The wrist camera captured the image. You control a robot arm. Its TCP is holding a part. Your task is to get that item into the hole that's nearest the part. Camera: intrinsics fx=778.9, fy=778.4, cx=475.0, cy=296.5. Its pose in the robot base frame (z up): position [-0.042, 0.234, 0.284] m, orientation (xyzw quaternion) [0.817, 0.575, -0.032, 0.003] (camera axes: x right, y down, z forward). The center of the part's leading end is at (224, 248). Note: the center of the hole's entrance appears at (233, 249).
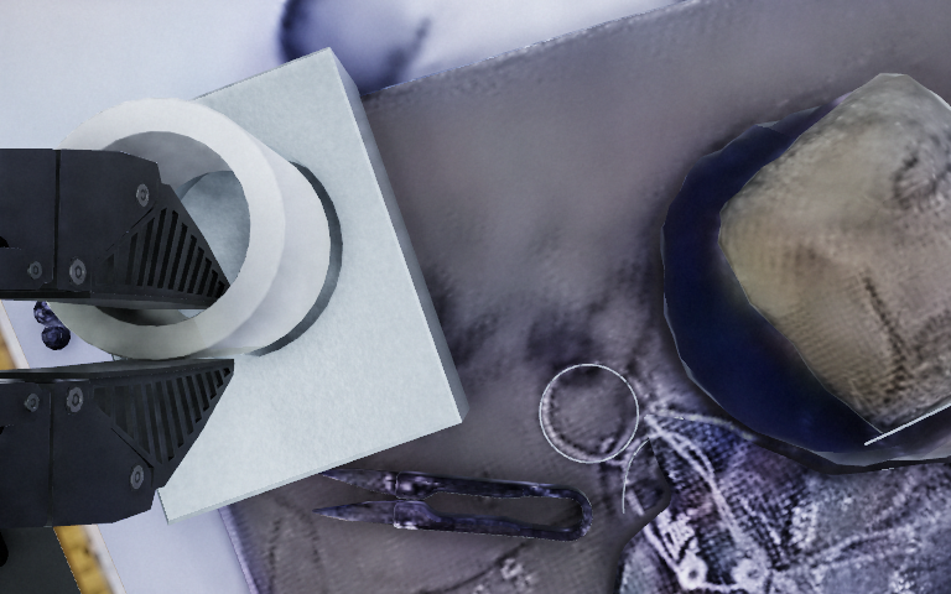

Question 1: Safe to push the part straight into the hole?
Yes. It's lined up and straight, so slide it straight in.
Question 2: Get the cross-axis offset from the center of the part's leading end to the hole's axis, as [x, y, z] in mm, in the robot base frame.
[-0.2, 0.1, 0.0]
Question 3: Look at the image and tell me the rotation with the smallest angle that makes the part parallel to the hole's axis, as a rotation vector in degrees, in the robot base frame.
[0, 1, 0]
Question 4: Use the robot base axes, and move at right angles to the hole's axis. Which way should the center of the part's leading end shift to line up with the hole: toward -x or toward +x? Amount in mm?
0.2 mm -x
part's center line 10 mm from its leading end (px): (211, 244)
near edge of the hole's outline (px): (339, 275)
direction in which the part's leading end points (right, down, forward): [0.05, 0.04, 1.00]
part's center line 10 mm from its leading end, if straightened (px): (211, 244)
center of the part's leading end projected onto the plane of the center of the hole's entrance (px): (234, 250)
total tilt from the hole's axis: 1°
